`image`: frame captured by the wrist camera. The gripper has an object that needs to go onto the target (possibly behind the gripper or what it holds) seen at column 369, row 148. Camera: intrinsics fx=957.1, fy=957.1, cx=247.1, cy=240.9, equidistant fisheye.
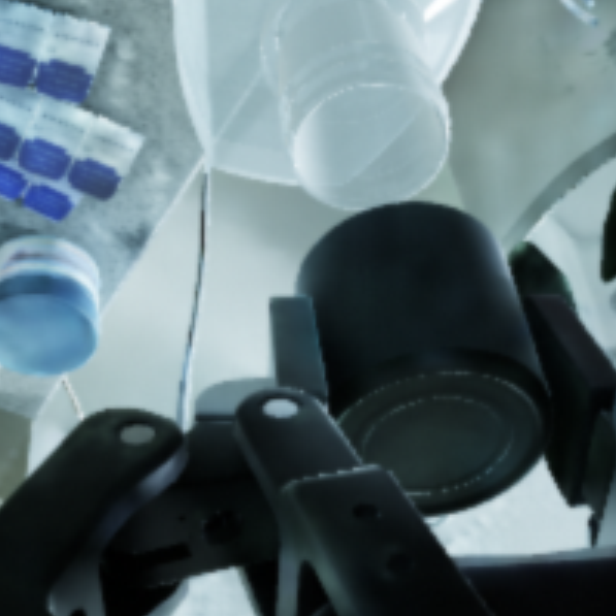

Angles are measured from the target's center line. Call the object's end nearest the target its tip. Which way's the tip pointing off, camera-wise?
Away from the camera.

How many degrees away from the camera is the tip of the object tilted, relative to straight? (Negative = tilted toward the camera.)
6°

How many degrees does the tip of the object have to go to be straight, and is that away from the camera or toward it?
6°, toward the camera

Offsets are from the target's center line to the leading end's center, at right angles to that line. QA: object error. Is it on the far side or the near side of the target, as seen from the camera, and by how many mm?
Far side, 10.9 mm

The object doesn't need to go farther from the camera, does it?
No, it doesn't.
